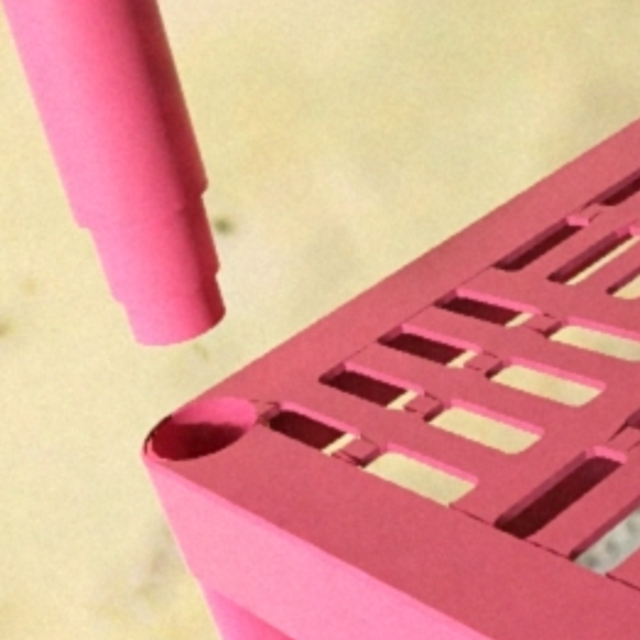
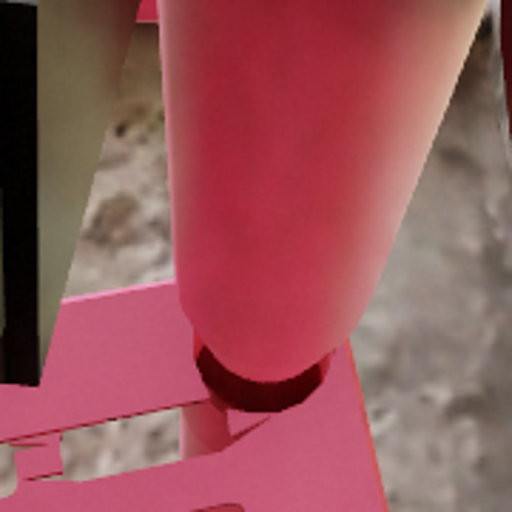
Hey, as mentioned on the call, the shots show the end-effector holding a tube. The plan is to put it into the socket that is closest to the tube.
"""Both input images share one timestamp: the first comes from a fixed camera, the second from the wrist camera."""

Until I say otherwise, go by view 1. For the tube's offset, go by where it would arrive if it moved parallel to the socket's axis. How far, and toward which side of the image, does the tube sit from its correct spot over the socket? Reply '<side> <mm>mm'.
right 2.8mm
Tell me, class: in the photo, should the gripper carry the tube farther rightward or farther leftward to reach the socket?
It should carry it farther leftward.
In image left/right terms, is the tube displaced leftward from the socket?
No
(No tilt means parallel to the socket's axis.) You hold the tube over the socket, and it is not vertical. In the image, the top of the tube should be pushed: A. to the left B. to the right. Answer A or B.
A
